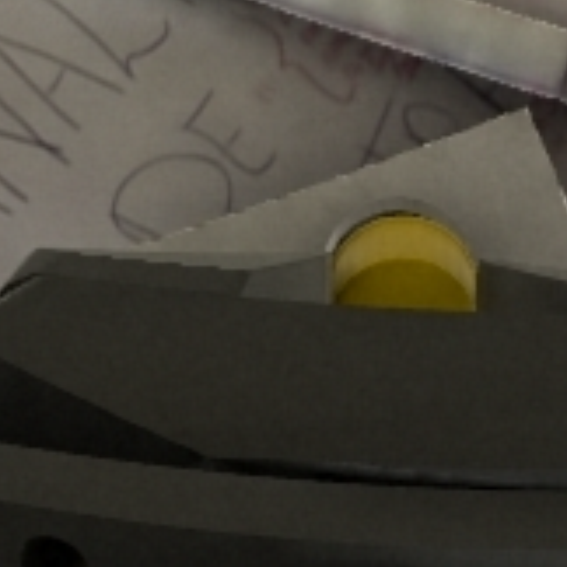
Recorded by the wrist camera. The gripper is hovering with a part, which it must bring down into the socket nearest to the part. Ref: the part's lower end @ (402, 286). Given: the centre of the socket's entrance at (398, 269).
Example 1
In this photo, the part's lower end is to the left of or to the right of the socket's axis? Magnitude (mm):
right, 0.4 mm

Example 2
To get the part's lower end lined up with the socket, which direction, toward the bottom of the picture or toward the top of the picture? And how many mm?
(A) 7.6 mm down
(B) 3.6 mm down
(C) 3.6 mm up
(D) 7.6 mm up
C

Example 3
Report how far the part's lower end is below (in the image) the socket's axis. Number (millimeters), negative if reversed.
3.6

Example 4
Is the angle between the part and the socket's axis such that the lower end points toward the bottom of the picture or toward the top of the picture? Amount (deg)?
up, 24 deg

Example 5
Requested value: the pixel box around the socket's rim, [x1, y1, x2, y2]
[322, 197, 473, 343]

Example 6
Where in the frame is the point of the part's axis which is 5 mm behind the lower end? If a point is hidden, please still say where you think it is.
(402, 296)

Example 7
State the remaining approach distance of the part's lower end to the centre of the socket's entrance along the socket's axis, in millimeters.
Can't tell exactly from nearly end-on: probably 0 to 16 mm. A look from the side would settle it.

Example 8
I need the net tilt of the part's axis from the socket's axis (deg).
24 deg
